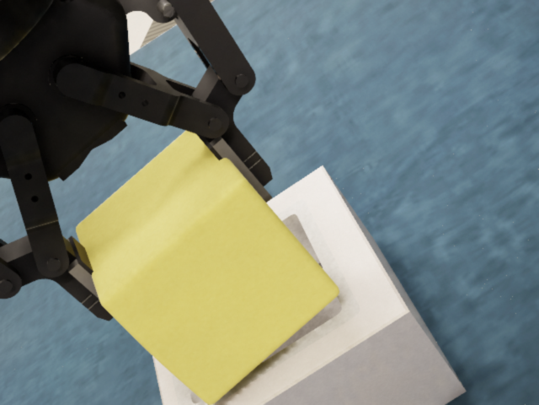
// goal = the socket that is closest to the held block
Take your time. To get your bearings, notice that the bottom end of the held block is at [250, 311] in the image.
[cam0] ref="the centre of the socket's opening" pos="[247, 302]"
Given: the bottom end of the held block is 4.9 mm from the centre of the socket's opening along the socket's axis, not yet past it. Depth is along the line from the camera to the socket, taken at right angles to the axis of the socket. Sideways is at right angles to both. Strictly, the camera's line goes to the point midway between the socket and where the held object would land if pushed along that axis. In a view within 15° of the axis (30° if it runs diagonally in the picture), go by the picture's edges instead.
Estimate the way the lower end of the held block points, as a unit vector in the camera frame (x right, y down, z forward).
[0.57, 0.65, 0.50]
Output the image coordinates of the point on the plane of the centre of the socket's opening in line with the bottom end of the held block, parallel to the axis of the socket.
[255, 317]
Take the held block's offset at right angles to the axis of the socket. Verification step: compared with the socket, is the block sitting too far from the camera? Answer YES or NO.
NO
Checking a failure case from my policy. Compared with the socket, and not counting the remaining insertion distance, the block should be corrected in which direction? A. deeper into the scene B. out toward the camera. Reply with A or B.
A
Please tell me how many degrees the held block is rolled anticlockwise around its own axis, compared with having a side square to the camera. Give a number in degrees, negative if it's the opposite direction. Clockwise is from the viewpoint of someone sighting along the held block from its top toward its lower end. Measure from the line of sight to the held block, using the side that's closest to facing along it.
-5.9
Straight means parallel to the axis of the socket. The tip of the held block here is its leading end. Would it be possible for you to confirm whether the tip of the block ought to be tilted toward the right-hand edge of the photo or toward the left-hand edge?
It ought to be tilted toward the left-hand edge.
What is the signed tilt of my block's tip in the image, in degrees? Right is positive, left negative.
2.4°
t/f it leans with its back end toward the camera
false
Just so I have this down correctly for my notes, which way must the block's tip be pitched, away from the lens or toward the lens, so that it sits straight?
Away
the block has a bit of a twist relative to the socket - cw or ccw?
ccw
